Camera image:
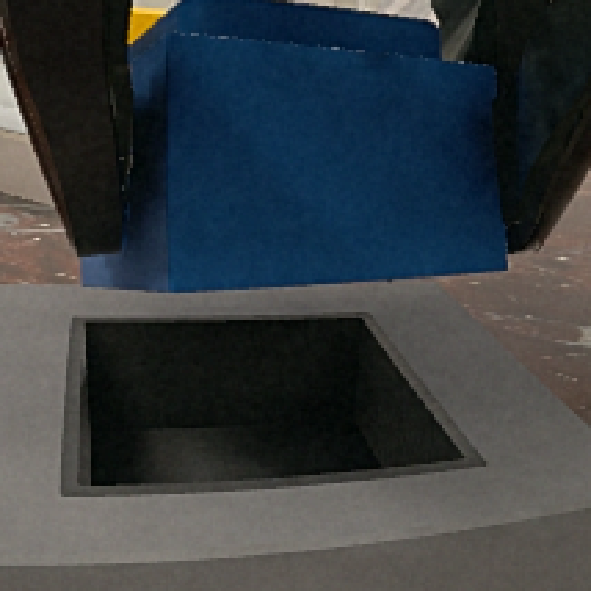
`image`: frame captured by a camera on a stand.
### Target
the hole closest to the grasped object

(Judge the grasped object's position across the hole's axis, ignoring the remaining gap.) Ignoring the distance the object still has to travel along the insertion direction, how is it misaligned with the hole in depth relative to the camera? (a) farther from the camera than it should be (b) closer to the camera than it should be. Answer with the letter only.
a
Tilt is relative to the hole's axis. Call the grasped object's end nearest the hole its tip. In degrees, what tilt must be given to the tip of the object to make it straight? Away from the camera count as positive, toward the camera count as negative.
+19°
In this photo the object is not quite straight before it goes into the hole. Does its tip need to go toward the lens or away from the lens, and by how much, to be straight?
Away from the lens, 19°
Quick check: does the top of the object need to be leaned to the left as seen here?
No.
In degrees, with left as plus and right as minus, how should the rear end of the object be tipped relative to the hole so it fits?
-6°
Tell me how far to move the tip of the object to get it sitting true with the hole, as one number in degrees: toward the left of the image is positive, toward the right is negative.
6°
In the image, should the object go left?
Yes
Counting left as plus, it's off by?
-2.6 mm
